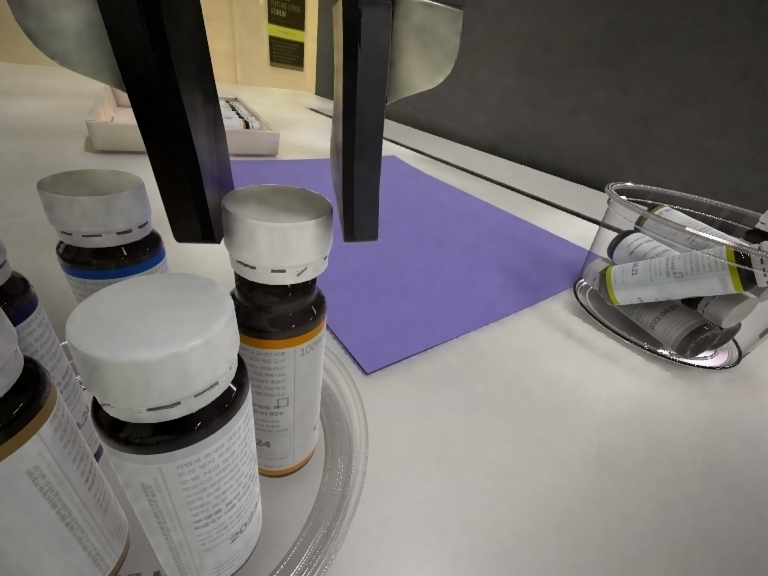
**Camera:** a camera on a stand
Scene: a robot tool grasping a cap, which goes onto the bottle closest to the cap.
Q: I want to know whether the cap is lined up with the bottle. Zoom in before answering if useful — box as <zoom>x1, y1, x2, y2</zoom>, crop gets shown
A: <zoom>190, 170, 360, 340</zoom>
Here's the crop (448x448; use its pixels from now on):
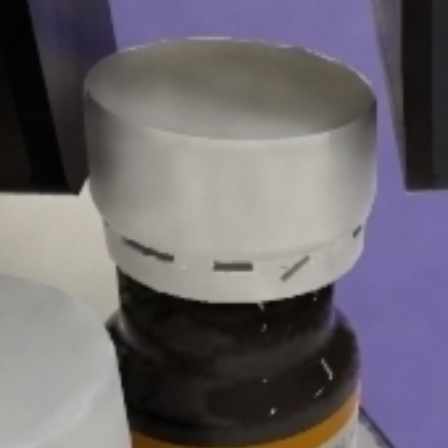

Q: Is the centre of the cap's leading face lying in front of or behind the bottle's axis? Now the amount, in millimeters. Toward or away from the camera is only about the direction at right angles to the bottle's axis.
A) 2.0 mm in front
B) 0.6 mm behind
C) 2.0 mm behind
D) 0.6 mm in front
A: A
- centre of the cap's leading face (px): [239, 236]
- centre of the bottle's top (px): [228, 261]
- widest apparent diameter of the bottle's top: 218 px
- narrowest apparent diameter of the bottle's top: 108 px
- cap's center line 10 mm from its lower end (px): [236, 124]
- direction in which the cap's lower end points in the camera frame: [-0.14, 0.83, 0.54]
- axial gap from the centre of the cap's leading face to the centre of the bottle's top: 3.7 mm
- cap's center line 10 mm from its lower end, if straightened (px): [237, 124]
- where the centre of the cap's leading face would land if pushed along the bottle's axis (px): [239, 273]
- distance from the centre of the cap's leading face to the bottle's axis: 2.2 mm
